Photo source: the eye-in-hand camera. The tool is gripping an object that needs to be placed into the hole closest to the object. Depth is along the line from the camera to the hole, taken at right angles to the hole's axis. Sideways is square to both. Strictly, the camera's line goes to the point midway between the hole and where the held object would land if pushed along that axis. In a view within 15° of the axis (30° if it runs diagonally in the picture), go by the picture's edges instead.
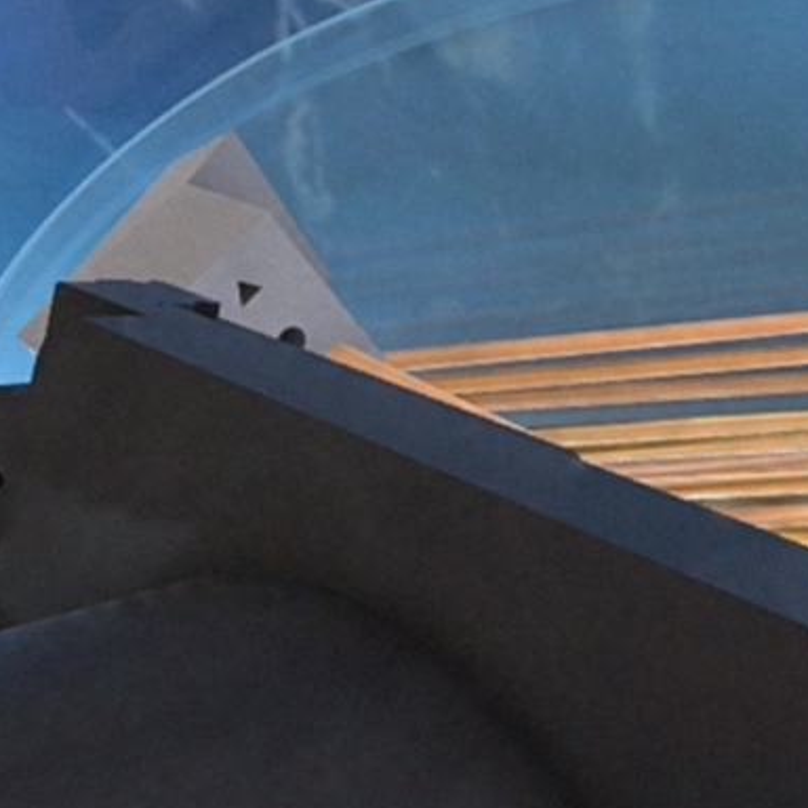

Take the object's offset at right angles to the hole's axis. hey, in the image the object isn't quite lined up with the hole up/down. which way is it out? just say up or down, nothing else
up

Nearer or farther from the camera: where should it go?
nearer

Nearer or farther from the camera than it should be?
farther
